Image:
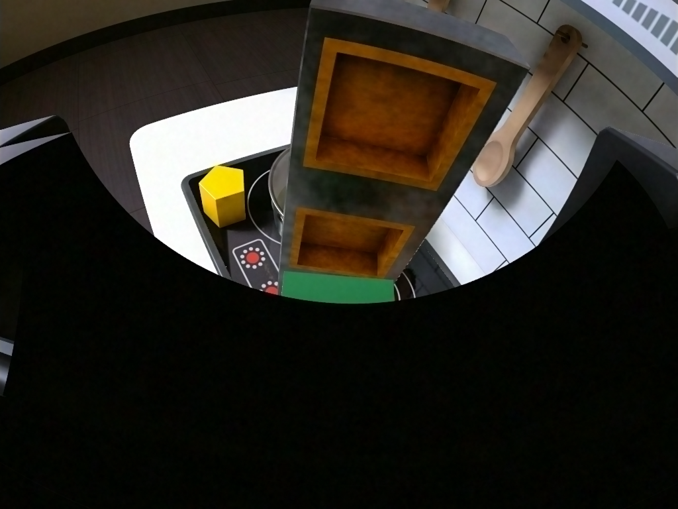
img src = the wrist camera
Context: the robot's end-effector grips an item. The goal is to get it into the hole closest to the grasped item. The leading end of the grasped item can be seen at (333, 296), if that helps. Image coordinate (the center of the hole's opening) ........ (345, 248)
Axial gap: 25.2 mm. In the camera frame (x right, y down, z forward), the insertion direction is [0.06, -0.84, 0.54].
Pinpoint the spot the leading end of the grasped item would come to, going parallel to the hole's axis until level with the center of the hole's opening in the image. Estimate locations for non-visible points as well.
(337, 242)
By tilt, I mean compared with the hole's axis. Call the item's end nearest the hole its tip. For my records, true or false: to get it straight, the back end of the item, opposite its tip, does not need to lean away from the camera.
True
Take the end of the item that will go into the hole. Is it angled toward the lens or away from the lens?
Toward the lens
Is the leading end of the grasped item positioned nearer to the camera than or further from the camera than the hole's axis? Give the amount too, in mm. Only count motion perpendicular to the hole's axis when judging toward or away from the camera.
4.3 mm nearer
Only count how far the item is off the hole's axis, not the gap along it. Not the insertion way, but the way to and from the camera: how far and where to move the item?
4.3 mm farther from the camera
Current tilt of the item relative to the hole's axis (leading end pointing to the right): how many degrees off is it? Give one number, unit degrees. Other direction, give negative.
-1
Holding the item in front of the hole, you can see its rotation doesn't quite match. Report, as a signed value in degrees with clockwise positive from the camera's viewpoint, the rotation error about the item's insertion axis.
-4 degrees
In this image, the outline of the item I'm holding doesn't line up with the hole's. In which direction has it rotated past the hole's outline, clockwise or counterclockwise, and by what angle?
Counterclockwise, 4°.
